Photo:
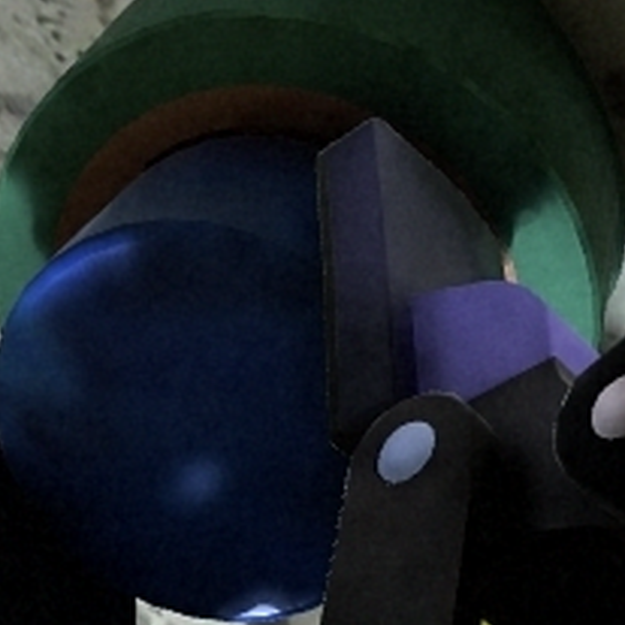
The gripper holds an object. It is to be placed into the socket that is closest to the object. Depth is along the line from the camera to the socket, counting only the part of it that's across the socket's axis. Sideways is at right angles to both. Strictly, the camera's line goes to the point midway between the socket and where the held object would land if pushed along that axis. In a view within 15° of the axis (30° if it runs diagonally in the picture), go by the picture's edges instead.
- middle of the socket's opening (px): x=281, y=311
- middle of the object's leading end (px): x=277, y=320
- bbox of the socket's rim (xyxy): [90, 127, 480, 478]
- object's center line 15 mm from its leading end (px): x=234, y=381
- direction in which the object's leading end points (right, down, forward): [0.27, -0.40, 0.88]
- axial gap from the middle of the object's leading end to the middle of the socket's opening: 3 mm
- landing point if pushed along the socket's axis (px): x=283, y=306
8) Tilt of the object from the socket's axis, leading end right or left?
right
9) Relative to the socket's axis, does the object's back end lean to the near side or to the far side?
near side
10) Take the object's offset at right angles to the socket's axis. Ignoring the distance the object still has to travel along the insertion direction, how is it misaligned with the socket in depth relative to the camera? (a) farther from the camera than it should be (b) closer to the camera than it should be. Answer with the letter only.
b
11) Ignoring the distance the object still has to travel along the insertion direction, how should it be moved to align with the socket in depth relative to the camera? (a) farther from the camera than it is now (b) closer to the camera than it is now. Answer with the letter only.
a
